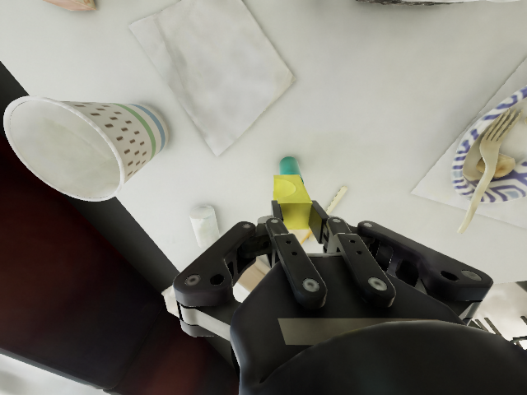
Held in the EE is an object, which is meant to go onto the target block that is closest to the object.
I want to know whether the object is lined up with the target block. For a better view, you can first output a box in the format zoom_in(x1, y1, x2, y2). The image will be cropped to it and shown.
zoom_in(240, 140, 340, 240)
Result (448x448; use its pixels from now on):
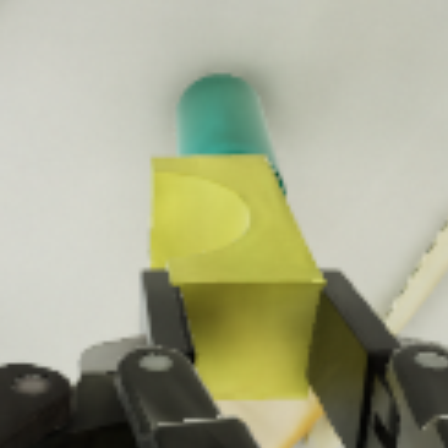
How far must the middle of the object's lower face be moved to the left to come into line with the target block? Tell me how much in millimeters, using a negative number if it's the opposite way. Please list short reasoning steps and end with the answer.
Leading end at (204, 206), target block at (232, 201)
Gap along the axis ≈ 2.3 mm
Pushed straight on, it lands at (204, 202)
Its miss has a component of 27.6 px to the left
Scale that way ≈ 3.82 px/mm
Offset = 27.6 / 3.82 = 7.2 mm
Answer: -7.2
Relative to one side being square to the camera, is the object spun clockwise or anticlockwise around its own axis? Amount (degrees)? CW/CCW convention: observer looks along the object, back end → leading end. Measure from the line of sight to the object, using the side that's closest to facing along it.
17° clockwise
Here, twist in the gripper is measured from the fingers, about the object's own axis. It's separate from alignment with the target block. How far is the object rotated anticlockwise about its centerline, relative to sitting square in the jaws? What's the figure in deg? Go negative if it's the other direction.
+1
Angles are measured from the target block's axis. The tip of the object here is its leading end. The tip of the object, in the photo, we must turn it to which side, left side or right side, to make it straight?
right
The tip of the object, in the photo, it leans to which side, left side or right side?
left
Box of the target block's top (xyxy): [178, 152, 286, 247]
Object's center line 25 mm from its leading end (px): (218, 254)
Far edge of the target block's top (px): (238, 247)
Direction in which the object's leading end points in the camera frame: [-0.02, -0.51, 0.86]
